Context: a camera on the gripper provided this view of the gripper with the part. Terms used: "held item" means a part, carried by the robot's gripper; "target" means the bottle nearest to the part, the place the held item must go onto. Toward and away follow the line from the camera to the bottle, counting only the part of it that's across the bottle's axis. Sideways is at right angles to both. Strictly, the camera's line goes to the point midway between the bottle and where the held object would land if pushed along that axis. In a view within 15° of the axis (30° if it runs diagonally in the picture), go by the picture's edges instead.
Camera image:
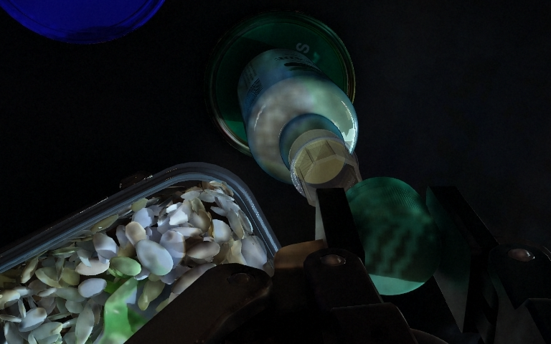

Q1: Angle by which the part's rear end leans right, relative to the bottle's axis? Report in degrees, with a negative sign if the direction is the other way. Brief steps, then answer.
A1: Leading end at (379, 217)
20 mm back along its center line: (393, 252)
If it were straight, that would be at (399, 249)
The difference has a component of 7.2 px left
At about 4.03 px/mm, that's 7.2 / 4.03 = 1.8 mm
Its rear end leans asin(1.8 / 20) = 5° that way, so its leading end points right
Answer: -5
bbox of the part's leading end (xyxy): [334, 176, 423, 257]
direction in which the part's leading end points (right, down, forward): [-0.03, -0.36, 0.93]
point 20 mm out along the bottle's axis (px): (345, 206)
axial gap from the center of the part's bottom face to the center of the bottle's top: 34.9 mm
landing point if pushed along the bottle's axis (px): (351, 176)
